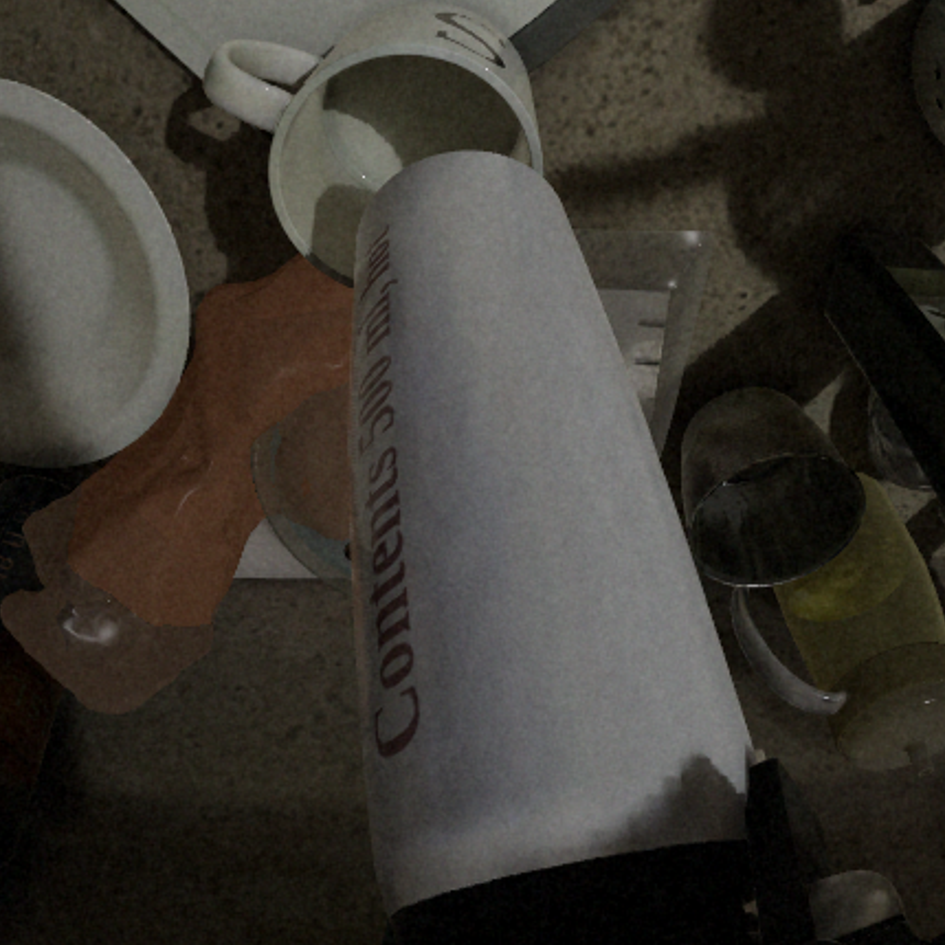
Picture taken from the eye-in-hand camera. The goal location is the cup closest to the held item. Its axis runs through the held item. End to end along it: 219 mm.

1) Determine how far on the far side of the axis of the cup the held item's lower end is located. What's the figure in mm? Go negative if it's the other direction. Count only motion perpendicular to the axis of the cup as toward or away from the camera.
14.0
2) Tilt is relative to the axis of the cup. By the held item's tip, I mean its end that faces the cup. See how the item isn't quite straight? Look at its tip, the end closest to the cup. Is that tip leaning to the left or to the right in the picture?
Left
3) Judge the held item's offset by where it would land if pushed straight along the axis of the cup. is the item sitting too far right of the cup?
yes
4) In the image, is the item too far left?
No
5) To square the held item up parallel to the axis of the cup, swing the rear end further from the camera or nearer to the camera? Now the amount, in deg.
nearer, 7°
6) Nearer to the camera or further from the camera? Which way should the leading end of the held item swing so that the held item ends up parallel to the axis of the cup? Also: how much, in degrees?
further, 7°
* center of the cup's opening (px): (403, 178)
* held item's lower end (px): (462, 244)
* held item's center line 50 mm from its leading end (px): (479, 342)
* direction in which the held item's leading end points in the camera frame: [-0.19, -0.76, 0.62]
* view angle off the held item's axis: 34°
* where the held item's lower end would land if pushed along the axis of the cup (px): (464, 224)
